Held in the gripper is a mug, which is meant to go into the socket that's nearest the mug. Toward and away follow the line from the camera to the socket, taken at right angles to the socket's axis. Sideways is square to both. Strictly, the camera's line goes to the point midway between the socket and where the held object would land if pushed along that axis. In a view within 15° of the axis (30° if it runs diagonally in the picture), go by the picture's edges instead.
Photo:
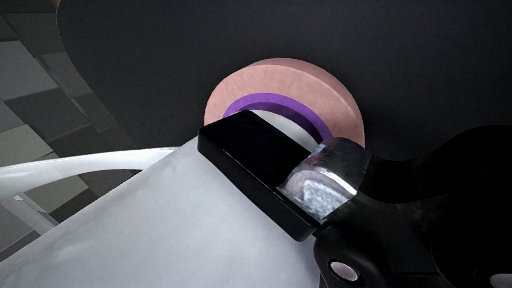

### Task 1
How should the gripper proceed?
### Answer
Move the mug 1 mm to the left and 9 mm further from the camera. Then push it straight in.
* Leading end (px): (265, 162)
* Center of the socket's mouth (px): (271, 151)
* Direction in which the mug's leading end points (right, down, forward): [0.42, -0.53, 0.73]
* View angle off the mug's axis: 46°
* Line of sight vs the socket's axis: 41°
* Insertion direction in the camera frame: [0.40, -0.53, 0.75]
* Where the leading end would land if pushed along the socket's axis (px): (277, 143)
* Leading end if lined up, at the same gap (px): (259, 170)
